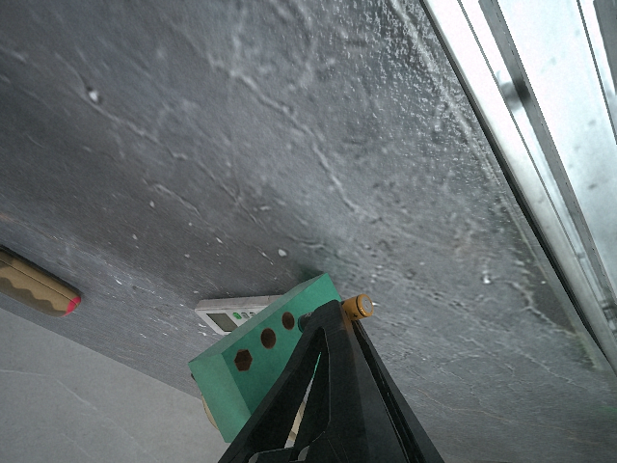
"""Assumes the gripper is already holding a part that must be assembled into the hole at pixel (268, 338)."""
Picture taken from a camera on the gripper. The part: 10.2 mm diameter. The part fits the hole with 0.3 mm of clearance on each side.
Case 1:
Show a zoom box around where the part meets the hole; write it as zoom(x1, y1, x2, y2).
zoom(220, 280, 320, 380)
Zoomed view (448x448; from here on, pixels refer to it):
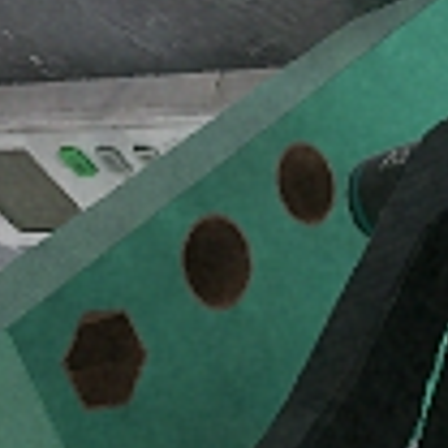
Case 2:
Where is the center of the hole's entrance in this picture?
(217, 260)
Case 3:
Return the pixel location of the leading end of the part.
(374, 200)
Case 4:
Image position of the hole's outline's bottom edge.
(226, 305)
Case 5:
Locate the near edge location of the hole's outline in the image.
(185, 270)
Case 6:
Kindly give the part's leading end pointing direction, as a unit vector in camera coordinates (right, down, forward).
[-0.67, 0.43, 0.61]
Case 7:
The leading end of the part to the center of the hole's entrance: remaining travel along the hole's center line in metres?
0.023 m
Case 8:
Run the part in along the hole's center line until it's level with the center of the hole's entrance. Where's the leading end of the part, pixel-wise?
(253, 237)
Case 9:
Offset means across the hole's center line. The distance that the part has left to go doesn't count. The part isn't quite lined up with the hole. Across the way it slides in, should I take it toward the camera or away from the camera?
toward
